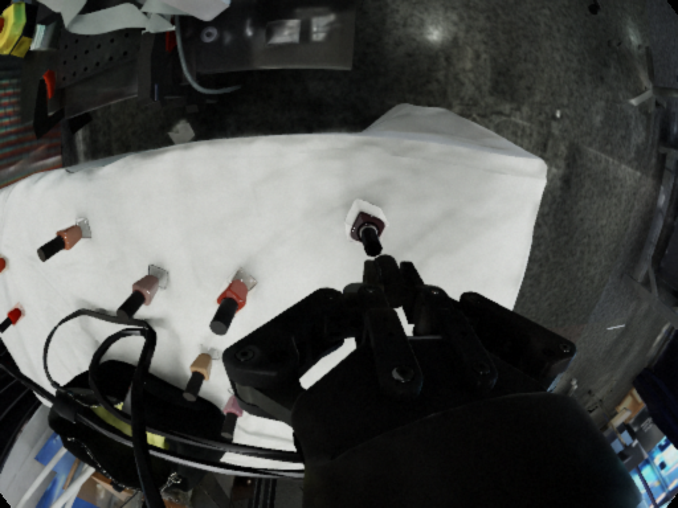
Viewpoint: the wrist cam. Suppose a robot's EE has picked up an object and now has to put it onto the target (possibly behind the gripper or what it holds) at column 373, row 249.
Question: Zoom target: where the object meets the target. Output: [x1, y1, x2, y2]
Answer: [310, 200, 450, 340]
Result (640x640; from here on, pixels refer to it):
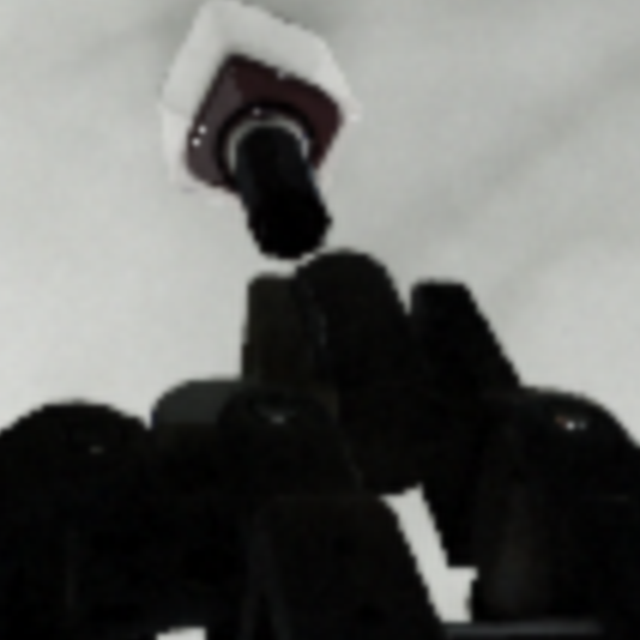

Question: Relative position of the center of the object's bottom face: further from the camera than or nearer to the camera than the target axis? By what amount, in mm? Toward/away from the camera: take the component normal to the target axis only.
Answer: 3.4 mm further

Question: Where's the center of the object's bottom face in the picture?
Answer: (337, 303)

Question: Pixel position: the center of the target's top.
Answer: (290, 225)

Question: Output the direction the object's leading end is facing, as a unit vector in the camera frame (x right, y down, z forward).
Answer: [-0.02, -0.44, 0.90]

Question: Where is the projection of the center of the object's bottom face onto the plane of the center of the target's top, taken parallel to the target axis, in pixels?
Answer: (315, 238)

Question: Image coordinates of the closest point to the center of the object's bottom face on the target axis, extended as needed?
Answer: (309, 289)
